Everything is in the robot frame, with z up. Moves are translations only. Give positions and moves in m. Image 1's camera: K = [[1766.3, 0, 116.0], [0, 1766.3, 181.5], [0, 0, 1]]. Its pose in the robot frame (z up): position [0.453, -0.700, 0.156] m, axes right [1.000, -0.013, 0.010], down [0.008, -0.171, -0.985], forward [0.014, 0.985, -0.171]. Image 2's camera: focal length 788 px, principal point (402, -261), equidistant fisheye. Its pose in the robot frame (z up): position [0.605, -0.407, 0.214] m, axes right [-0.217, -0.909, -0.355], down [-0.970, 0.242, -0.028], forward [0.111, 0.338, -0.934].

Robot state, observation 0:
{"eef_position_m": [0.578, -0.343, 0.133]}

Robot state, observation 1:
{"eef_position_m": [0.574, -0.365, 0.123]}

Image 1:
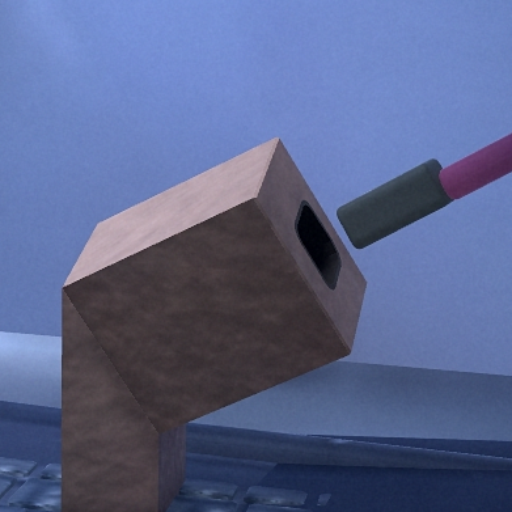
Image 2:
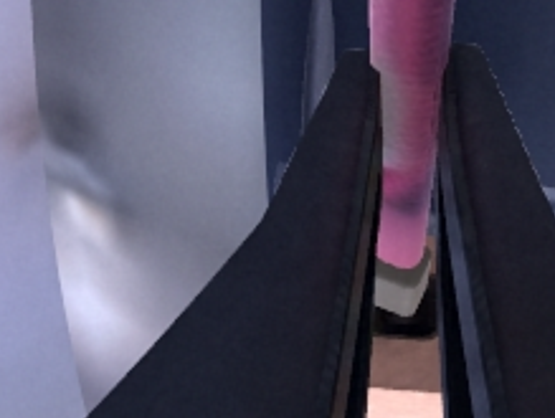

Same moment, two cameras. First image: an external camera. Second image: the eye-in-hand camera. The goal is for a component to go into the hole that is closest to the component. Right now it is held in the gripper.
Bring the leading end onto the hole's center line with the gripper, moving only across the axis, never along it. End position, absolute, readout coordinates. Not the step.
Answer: [0.574, -0.366, 0.123]
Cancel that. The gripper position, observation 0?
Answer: [0.578, -0.343, 0.133]
